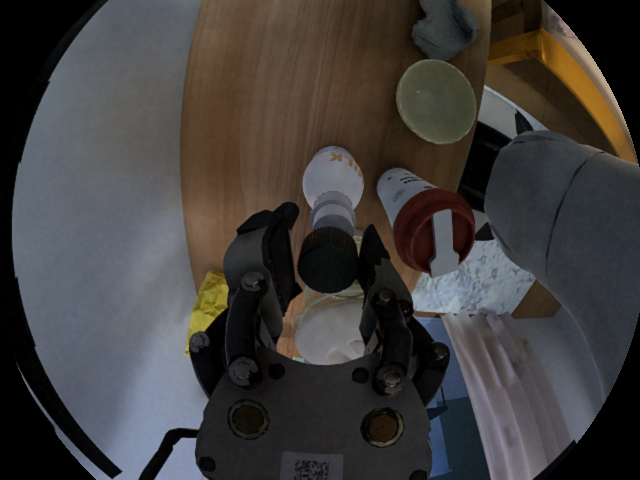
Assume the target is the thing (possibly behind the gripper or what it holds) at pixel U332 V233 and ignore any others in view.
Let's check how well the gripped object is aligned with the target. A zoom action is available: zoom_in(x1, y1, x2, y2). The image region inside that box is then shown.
zoom_in(280, 180, 380, 280)
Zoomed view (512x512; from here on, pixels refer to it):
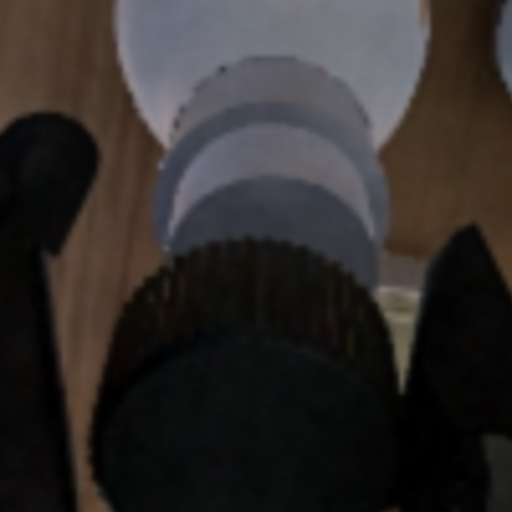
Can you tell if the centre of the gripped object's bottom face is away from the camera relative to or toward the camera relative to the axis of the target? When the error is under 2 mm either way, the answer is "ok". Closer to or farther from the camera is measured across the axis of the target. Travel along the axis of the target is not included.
away
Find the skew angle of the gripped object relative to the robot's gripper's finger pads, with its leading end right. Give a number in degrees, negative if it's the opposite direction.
0
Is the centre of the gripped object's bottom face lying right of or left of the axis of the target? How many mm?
2.0 mm left
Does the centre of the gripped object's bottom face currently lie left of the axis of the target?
yes
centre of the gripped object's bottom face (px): (251, 364)
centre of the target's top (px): (271, 275)
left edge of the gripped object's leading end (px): (109, 361)
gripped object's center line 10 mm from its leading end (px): (250, 416)
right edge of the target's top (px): (379, 277)
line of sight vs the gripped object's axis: 32°
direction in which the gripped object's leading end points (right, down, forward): [0.05, -0.48, 0.87]
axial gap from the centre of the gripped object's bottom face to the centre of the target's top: 15.8 mm
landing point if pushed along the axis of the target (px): (254, 296)
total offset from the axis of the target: 3.5 mm
